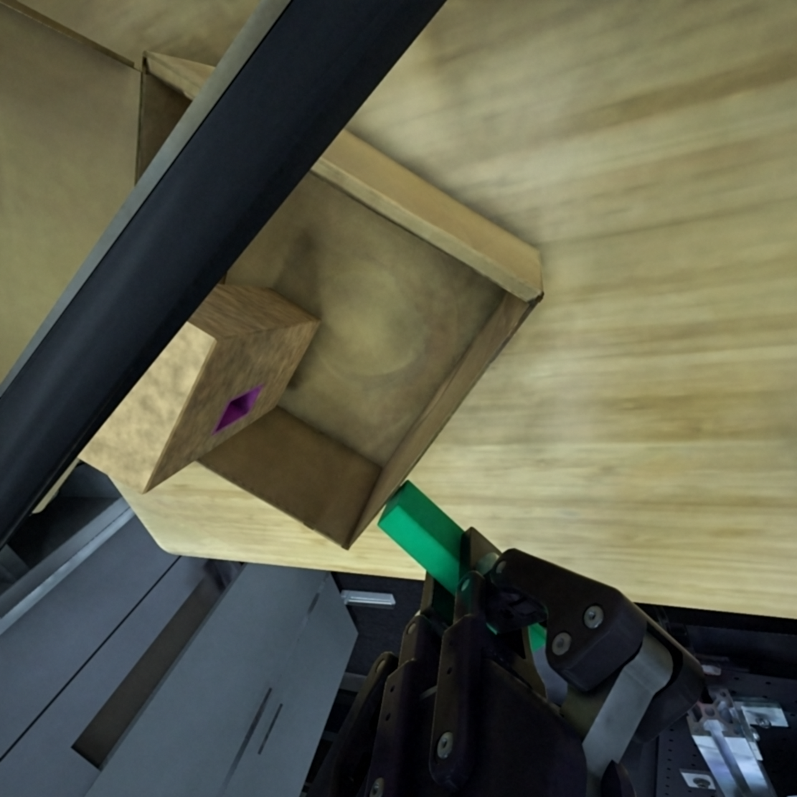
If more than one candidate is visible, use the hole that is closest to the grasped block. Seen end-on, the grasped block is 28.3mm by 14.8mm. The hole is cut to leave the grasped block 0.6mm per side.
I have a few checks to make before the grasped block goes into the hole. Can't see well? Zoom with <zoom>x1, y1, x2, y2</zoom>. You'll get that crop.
<zoom>140, 270, 580, 710</zoom>
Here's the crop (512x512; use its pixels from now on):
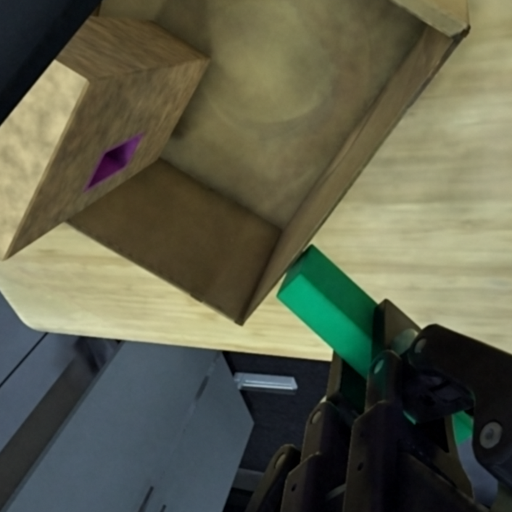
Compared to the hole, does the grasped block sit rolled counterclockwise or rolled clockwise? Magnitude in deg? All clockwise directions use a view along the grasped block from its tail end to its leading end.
2 degrees counterclockwise
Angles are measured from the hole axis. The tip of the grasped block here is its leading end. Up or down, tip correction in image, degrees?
Down 11°
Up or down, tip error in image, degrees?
Up 11°
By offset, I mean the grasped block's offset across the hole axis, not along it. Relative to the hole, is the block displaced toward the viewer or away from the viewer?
Away from the viewer
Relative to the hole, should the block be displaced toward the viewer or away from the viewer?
Toward the viewer
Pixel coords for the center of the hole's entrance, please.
[115, 160]
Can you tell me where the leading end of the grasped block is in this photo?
[294, 268]
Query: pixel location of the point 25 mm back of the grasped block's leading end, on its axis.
[339, 309]
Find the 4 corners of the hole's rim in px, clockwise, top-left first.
[105, 153], [140, 135], [124, 166], [87, 188]
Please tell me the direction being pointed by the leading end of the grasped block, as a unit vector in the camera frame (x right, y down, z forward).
[-0.74, -0.68, -0.01]
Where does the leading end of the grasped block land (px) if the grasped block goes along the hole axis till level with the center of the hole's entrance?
[118, 162]
